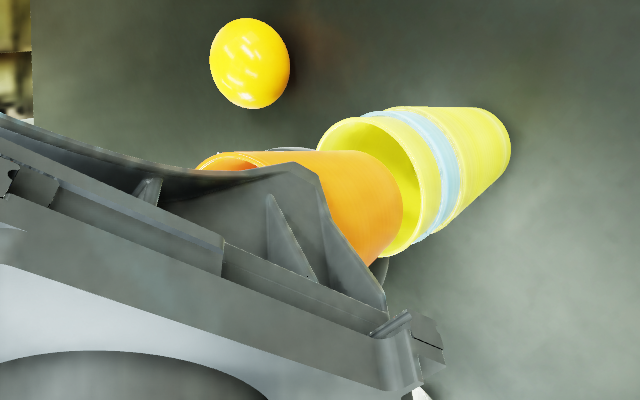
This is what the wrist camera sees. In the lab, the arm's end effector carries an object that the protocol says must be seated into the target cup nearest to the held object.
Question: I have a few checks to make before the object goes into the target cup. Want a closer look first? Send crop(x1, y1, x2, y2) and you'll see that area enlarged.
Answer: crop(220, 50, 470, 300)
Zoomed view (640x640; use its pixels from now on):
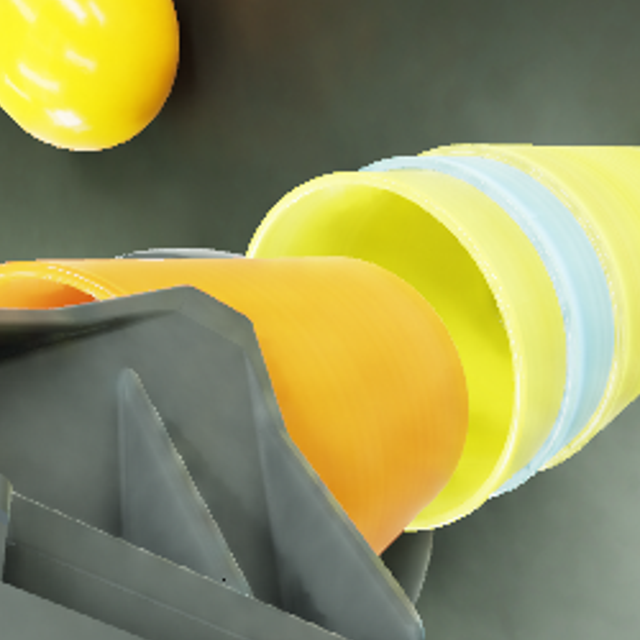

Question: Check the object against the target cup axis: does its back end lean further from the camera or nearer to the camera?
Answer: Nearer

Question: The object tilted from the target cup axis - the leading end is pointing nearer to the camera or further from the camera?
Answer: Further

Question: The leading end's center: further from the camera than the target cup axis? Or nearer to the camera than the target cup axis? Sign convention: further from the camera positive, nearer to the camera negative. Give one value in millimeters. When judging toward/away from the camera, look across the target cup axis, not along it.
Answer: -4.3
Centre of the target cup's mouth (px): (367, 357)
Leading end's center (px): (352, 390)
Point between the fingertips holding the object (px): (196, 321)
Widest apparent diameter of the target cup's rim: 346 px
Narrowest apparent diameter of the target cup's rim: 254 px
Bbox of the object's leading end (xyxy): [246, 256, 473, 518]
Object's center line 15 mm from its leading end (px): (309, 407)
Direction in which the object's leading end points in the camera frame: [0.61, -0.23, 0.76]
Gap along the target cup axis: 12.2 mm
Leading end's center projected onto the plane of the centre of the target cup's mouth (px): (390, 374)
